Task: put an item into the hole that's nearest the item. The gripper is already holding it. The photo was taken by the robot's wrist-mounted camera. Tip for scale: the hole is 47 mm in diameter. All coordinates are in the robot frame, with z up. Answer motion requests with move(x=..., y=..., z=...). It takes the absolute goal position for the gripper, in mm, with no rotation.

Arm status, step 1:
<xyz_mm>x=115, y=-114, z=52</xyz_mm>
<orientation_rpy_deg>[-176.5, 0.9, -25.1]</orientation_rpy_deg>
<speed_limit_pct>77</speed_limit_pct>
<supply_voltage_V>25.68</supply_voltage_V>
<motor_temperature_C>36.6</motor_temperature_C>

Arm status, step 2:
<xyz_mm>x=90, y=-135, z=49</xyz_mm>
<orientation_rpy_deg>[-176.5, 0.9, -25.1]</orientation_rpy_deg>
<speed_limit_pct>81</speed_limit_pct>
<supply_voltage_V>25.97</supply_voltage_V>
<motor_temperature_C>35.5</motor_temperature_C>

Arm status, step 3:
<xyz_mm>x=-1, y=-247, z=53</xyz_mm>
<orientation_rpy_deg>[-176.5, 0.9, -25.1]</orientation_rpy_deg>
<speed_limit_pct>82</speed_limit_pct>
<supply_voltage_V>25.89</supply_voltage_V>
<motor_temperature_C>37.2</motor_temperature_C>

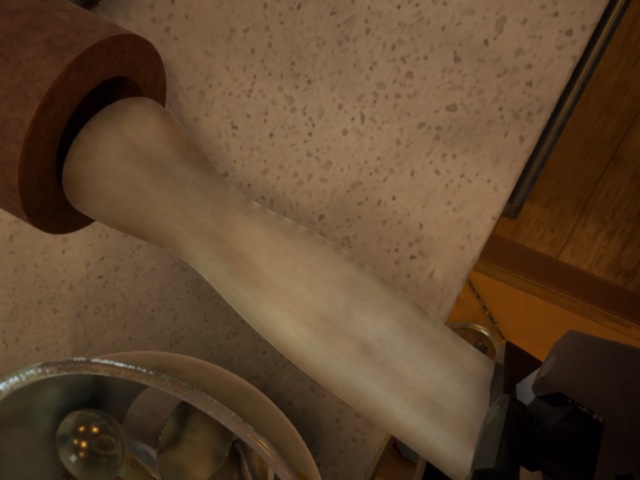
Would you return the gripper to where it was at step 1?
move(x=115, y=-114, z=52)
